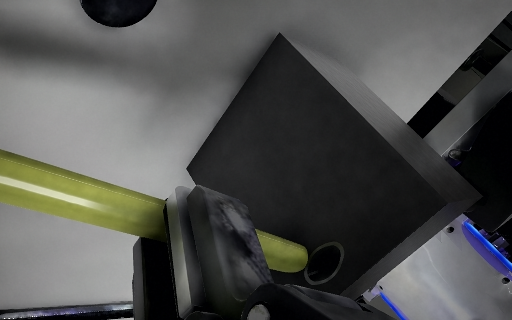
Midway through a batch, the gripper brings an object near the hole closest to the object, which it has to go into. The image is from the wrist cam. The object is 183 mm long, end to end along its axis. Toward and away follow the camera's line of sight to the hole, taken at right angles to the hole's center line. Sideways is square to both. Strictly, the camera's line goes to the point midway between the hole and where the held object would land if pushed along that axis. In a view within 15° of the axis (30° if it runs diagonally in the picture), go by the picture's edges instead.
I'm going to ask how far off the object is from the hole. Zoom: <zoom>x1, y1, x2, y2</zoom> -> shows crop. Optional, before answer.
<zoom>240, 200, 360, 320</zoom>
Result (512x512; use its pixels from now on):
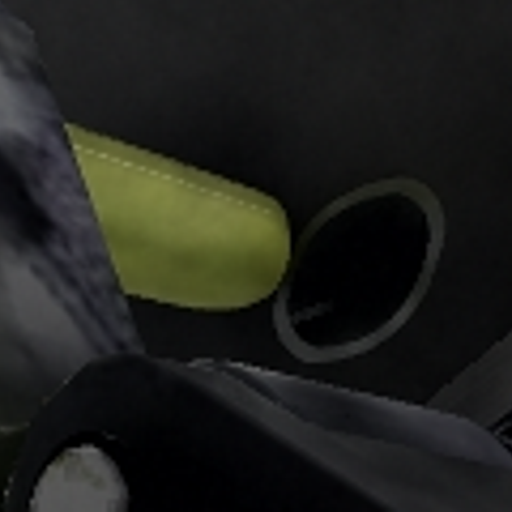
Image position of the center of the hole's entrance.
(356, 271)
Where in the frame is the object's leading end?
(259, 260)
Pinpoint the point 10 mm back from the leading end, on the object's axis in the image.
(171, 235)
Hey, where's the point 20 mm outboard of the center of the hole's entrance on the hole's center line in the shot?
(211, 319)
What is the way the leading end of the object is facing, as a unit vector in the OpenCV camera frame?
[0.76, 0.34, 0.55]
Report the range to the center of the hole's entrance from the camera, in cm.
14.1 cm
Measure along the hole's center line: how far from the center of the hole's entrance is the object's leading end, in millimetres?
2 mm
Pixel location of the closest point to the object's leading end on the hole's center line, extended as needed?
(343, 275)
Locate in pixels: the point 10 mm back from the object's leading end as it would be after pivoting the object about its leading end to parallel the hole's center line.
(187, 281)
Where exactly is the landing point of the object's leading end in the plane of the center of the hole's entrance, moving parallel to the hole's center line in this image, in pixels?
(272, 256)
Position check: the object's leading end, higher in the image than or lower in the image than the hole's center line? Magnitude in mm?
higher, 3 mm
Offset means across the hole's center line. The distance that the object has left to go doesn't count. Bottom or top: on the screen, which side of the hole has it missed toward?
top
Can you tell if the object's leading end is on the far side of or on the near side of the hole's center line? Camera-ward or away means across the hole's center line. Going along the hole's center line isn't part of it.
far side
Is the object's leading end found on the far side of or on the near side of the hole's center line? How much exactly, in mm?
far side, 7 mm
